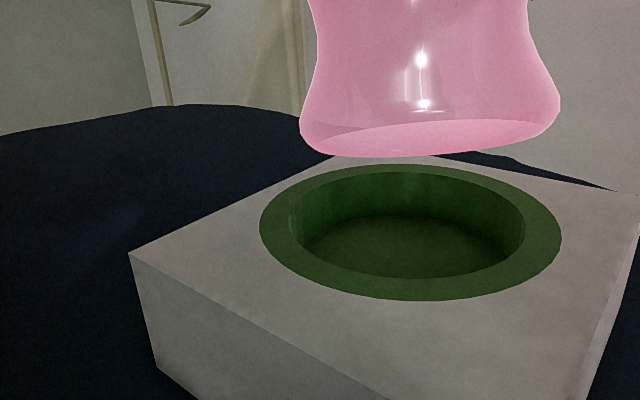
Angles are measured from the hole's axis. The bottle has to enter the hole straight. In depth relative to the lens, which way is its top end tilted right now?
Away from the lens
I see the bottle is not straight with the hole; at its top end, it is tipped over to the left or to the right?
It is tipped to the left.
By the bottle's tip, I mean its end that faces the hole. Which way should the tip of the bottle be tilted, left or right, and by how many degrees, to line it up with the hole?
Left, 6 degrees
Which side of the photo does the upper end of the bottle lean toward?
The left.
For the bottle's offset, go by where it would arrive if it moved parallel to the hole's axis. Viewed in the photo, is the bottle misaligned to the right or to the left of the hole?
Right
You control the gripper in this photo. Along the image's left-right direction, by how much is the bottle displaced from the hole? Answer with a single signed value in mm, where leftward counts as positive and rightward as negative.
-5.0 mm
